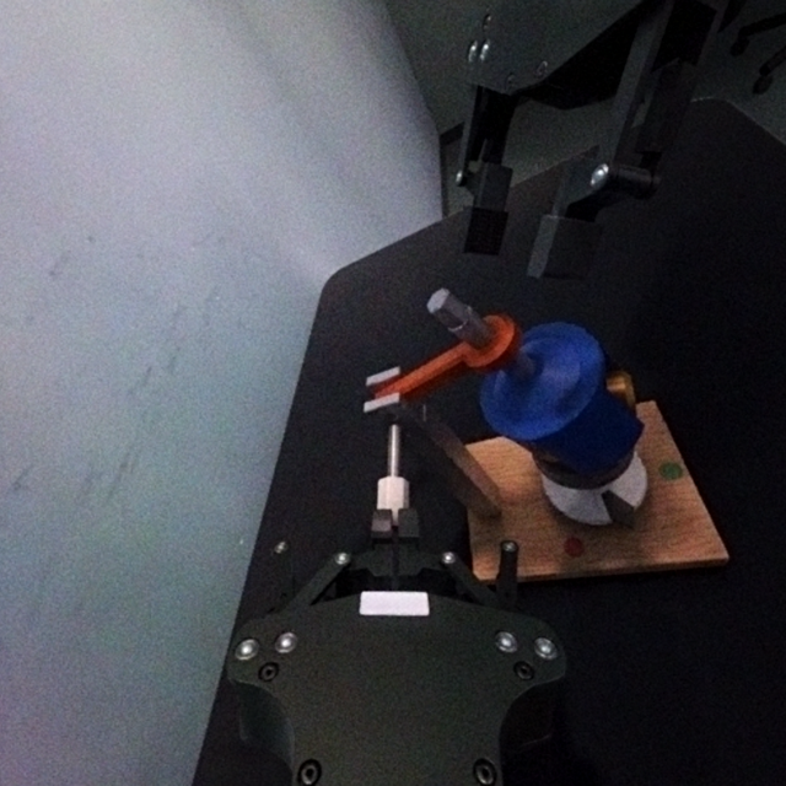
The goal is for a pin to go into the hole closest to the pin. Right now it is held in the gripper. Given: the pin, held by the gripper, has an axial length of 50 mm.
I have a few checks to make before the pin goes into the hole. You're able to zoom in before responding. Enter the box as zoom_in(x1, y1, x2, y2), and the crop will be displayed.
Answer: zoom_in(300, 370, 430, 500)
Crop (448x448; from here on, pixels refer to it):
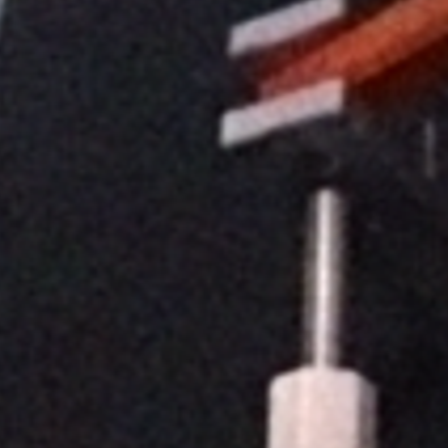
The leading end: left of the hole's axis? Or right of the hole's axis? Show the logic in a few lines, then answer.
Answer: Leading end at (329, 194), hole at (313, 162)
Gap along the axis ≈ 2.8 mm
Pushed straight in, it lands at (329, 178)
Its miss has a component of 16.4 px right
Scale that way ≈ 6.8 px/mm
Offset = 16.4 / 6.8 = 2.4 mm
=> right
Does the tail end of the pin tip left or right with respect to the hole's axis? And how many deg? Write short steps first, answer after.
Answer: Leading end at (329, 194)
30 mm back along its center line: (323, 396)
If it were straight, that would be at (322, 385)
The difference has a component of 1.8 px right
At about 7.43 px/mm, that's 1.8 / 7.43 = 0.2 mm
Its tail end leans asin(0.2 / 30) = 0° that way
=> 0°
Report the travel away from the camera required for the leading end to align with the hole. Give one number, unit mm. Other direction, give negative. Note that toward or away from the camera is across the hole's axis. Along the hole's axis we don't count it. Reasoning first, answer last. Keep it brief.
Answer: Leading end at (329, 194), hole at (313, 162)
Gap along the axis ≈ 2.8 mm
Pushed straight in, it lands at (329, 178)
Its miss has a component of 15.3 px away from the camera
Scale that way ≈ 3.74 px/mm
Offset = 15.3 / 3.74 = 4.1 mm
=> -4.1
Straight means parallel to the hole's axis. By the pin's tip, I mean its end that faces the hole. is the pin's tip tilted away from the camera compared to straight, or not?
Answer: no
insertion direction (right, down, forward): [0.03, -0.80, 0.60]
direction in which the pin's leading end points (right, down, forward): [0.03, -0.87, 0.49]
